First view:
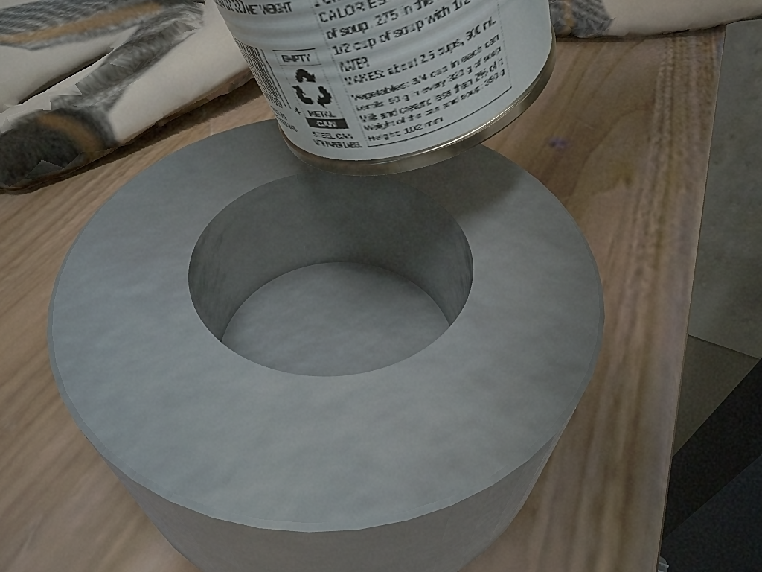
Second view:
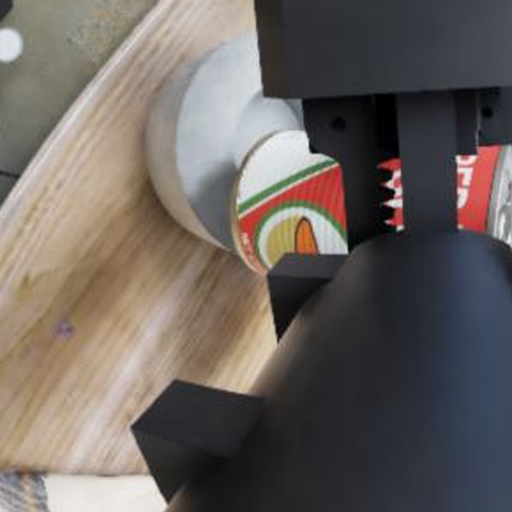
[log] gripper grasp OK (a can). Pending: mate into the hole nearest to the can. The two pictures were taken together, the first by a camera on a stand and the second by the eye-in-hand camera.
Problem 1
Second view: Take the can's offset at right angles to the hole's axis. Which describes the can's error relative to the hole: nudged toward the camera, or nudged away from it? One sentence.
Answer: It's nudged toward the camera.

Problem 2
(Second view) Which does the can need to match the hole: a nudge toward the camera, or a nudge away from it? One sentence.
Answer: It needs a nudge away from the camera.

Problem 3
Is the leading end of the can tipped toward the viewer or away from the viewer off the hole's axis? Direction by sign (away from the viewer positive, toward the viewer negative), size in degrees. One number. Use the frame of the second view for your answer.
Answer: -19

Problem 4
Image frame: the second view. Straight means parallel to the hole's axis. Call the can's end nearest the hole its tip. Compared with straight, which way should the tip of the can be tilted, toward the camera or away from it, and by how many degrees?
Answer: Away from the camera, 19°
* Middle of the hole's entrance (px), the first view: (332, 256)
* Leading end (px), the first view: (411, 80)
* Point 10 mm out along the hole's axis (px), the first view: (330, 226)
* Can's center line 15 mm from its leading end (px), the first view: (393, 21)
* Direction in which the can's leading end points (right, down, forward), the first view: [0.30, 0.61, 0.73]
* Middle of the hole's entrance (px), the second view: (290, 145)
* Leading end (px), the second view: (281, 203)
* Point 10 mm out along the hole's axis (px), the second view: (301, 145)
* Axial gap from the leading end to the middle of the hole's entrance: 29.0 mm
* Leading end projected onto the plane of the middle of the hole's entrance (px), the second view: (250, 197)
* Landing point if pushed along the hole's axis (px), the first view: (405, 177)

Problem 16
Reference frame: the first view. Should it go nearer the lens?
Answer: Yes
